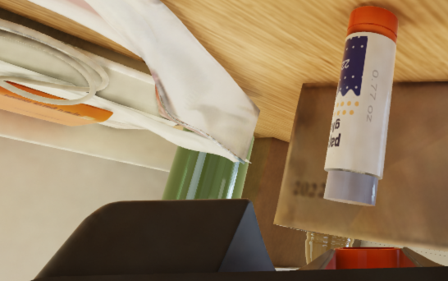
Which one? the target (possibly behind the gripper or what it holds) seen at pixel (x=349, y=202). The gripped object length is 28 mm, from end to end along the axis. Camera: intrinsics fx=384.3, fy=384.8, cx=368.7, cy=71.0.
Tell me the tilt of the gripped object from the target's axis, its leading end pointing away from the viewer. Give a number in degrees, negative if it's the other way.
+0.4
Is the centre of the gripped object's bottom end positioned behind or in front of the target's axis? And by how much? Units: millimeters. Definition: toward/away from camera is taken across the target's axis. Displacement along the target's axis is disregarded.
Unclear from this view: somewhere between 8 mm in front and 18 mm behind. I'd look again from closer, or from another side.
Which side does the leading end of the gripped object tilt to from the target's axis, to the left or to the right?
left
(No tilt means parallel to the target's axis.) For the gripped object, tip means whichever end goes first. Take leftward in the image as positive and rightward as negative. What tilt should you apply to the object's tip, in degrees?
-8.2°
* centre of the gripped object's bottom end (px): [367, 248]
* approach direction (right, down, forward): [0.14, -0.91, 0.38]
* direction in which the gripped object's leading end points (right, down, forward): [0.00, -0.92, 0.38]
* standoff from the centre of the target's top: 16 mm
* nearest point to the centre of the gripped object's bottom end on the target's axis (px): [342, 243]
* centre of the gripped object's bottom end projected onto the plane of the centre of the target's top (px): [373, 205]
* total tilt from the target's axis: 8.2°
